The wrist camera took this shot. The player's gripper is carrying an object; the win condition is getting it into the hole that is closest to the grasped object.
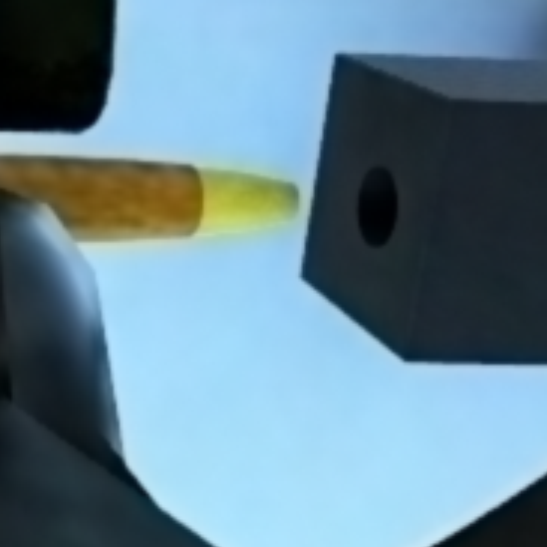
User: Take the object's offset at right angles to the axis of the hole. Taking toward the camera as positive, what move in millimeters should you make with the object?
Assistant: 3.7 mm

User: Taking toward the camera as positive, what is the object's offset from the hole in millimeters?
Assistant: -3.7 mm

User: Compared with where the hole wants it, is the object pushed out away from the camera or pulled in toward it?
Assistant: Pushed out
